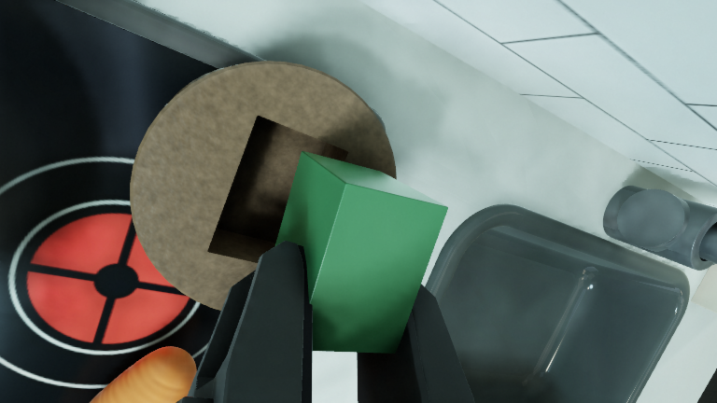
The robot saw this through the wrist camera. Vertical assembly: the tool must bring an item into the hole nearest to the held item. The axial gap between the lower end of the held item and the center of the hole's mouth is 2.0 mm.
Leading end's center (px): [325, 221]
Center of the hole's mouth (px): [280, 200]
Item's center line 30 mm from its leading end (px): [362, 264]
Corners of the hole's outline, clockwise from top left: [257, 115], [348, 151], [299, 272], [207, 251]
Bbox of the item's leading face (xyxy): [266, 150, 381, 283]
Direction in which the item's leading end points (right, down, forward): [-0.37, -0.29, 0.88]
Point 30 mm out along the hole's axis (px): [306, 238]
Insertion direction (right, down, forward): [-0.37, -0.29, 0.88]
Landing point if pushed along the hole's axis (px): [323, 219]
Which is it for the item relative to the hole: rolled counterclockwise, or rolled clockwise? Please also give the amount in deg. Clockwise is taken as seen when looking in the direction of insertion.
Counterclockwise, 6°
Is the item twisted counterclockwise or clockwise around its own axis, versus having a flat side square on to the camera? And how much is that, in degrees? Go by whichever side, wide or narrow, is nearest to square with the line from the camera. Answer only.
Counterclockwise, 35°
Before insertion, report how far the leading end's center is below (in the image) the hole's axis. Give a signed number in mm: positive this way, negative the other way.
7.8
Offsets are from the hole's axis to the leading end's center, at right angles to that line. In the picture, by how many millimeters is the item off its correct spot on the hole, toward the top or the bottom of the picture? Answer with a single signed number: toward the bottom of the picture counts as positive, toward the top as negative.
+7.8 mm
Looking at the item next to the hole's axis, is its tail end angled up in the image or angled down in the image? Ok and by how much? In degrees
0°
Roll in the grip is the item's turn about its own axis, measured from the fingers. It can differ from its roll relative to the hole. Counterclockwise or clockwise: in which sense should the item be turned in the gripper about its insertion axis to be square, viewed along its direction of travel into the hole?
Clockwise
